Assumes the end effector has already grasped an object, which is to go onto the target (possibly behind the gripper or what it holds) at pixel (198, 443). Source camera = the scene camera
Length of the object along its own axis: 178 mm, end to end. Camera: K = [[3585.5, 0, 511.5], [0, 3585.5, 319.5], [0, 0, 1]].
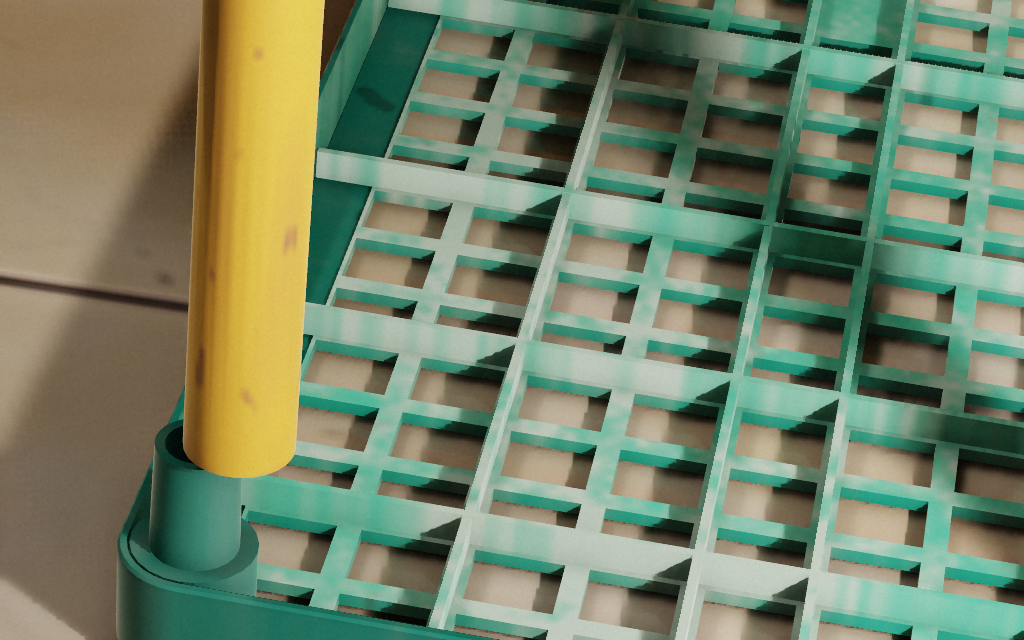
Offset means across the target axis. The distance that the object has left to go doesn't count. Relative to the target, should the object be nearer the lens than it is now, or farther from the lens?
Farther
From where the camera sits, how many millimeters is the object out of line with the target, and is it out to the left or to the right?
7.0 mm, to the right
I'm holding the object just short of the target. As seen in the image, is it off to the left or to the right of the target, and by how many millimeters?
To the right, 7.0 mm
